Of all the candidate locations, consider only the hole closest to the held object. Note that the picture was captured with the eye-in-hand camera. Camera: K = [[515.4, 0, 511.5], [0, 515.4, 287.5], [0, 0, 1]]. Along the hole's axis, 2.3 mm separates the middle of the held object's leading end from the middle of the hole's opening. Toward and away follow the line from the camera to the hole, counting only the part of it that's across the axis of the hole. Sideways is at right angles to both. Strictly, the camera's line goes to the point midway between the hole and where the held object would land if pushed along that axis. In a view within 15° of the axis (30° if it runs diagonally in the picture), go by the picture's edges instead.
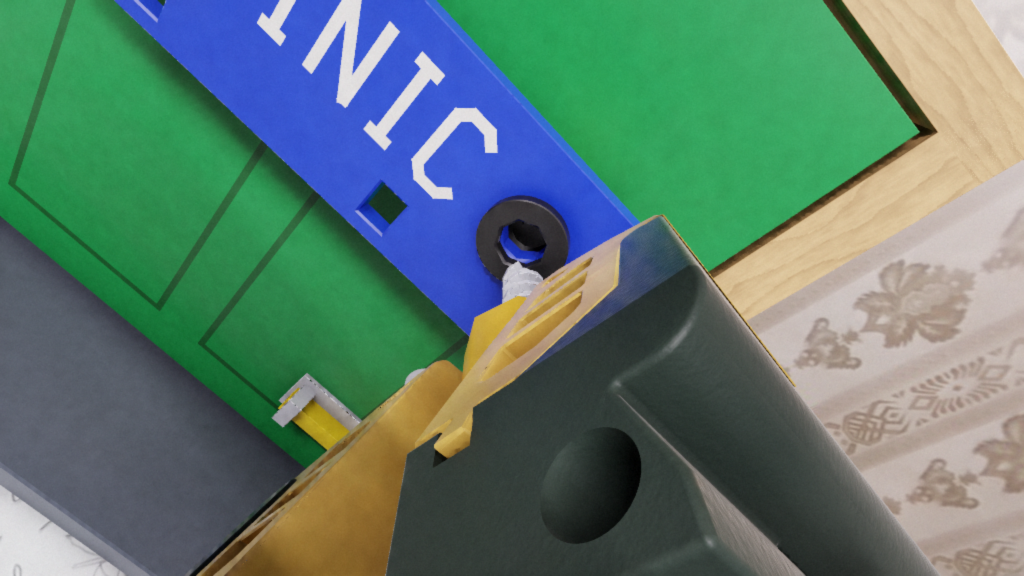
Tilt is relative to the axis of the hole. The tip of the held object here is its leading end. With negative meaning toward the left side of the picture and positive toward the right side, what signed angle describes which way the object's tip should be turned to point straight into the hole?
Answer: +15°
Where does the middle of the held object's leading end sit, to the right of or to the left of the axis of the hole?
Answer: right
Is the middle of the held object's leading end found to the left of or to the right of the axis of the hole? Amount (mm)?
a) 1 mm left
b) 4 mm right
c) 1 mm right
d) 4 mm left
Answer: b
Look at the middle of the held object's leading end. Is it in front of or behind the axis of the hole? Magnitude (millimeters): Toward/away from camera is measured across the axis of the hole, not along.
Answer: behind, 6 mm
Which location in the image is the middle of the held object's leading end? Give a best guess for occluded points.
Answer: x=522, y=277
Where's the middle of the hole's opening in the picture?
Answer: x=520, y=245
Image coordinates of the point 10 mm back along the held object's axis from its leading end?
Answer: x=523, y=298
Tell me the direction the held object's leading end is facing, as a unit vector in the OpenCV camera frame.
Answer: [-0.01, -0.53, 0.85]
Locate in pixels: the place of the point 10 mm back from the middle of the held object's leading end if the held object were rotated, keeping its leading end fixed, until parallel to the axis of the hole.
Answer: x=513, y=295
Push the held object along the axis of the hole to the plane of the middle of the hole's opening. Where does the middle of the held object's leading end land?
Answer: x=524, y=273
